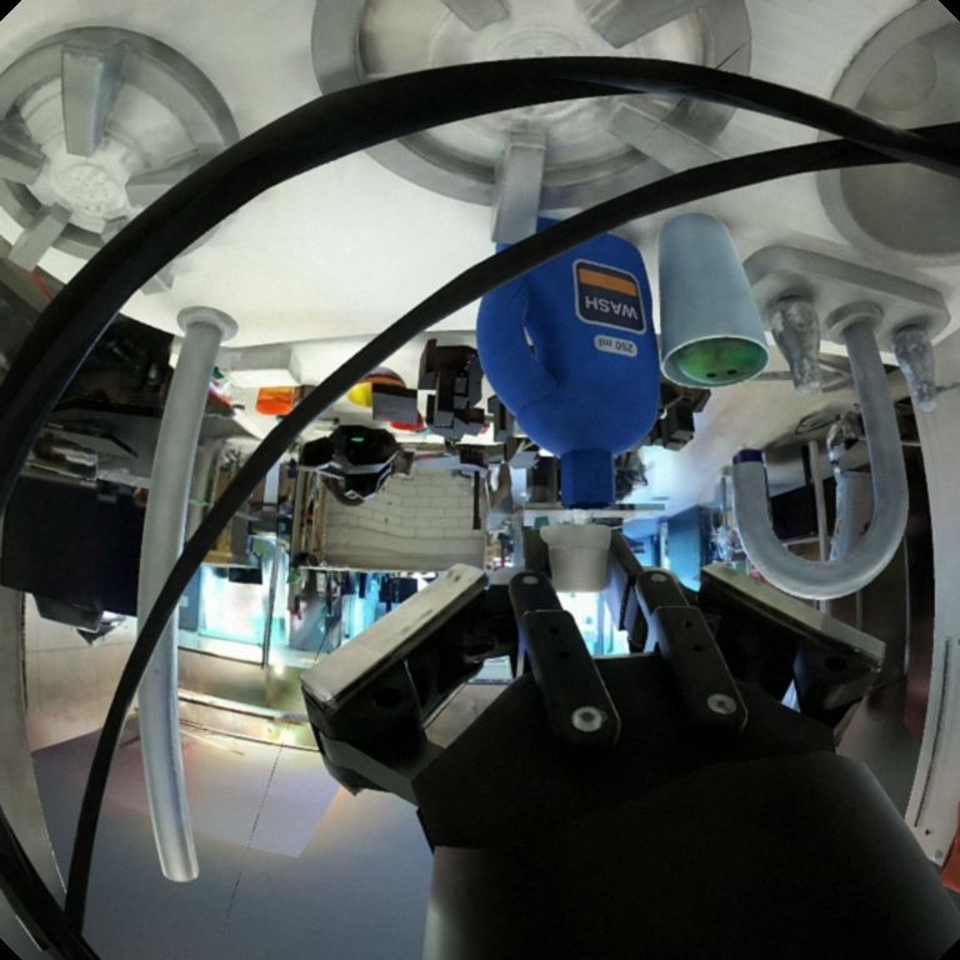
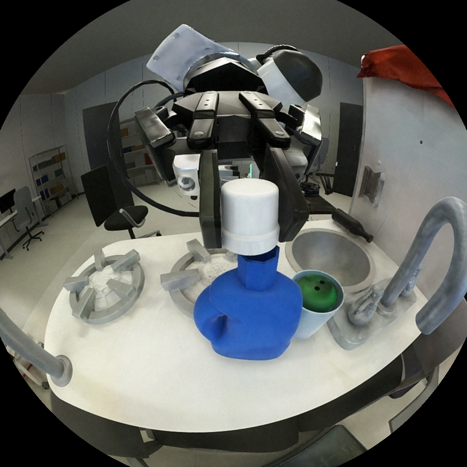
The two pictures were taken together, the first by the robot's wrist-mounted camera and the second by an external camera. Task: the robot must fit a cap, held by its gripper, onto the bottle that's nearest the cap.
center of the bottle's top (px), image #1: (588, 505)
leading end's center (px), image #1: (575, 527)
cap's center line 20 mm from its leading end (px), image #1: (574, 583)
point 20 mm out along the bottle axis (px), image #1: (589, 561)
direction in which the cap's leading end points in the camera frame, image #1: [0.03, -0.98, 0.20]
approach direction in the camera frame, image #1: [0.03, -0.98, 0.22]
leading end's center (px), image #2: (249, 236)
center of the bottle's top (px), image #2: (259, 249)
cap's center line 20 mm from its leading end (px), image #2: (249, 192)
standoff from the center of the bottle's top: 0.79 cm
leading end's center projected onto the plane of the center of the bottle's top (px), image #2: (248, 251)
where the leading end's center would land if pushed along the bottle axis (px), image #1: (575, 505)
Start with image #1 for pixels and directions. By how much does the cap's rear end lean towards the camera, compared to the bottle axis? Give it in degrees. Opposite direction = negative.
-1
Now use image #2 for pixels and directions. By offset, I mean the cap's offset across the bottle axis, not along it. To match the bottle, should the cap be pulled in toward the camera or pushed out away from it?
Pushed out
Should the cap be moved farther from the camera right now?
Yes
